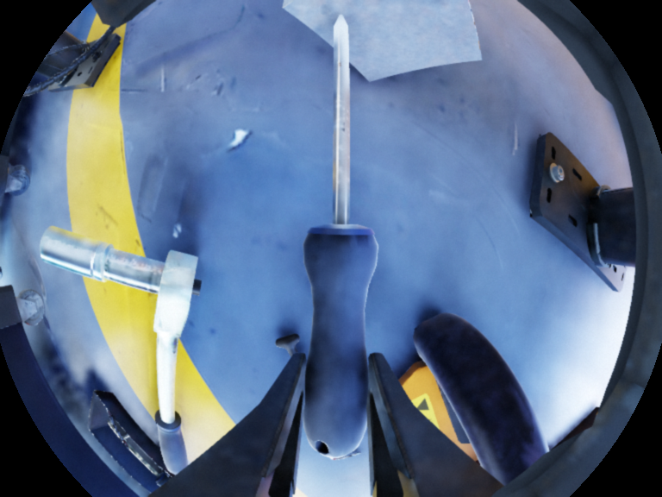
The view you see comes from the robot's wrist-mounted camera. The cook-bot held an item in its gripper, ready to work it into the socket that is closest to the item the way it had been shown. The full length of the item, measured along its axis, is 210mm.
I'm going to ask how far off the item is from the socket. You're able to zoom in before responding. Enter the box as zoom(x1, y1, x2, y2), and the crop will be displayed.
zoom(310, 0, 410, 100)
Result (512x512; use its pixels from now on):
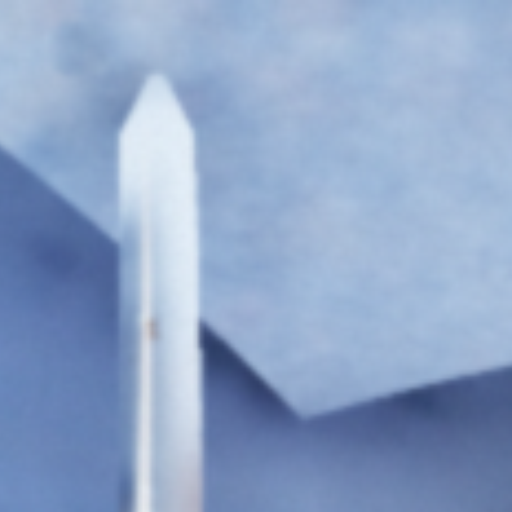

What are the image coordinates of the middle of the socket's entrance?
x=81, y=48

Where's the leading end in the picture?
x=156, y=79

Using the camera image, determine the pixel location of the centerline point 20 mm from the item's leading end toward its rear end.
x=157, y=228

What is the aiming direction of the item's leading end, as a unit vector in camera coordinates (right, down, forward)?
[0.01, -0.99, -0.13]

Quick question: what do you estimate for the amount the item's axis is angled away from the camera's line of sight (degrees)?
41

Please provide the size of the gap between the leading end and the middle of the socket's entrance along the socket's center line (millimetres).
0

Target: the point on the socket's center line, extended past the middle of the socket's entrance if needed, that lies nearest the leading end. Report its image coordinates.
x=81, y=50

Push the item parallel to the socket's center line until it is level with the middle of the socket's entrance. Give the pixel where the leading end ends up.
x=156, y=76

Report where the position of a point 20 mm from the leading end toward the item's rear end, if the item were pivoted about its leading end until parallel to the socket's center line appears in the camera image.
x=158, y=217

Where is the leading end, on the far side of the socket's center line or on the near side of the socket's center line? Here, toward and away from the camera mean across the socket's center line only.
far side

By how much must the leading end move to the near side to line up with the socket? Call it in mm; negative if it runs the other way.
+3

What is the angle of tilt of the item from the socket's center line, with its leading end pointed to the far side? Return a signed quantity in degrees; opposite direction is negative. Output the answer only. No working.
-4

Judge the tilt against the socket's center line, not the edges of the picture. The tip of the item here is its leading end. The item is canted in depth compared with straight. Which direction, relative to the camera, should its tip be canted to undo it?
Away from the camera

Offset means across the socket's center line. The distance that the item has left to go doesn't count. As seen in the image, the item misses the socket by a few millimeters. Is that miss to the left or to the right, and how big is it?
To the right, 6 mm

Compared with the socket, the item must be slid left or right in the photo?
Left

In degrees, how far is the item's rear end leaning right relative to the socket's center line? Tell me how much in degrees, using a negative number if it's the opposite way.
0
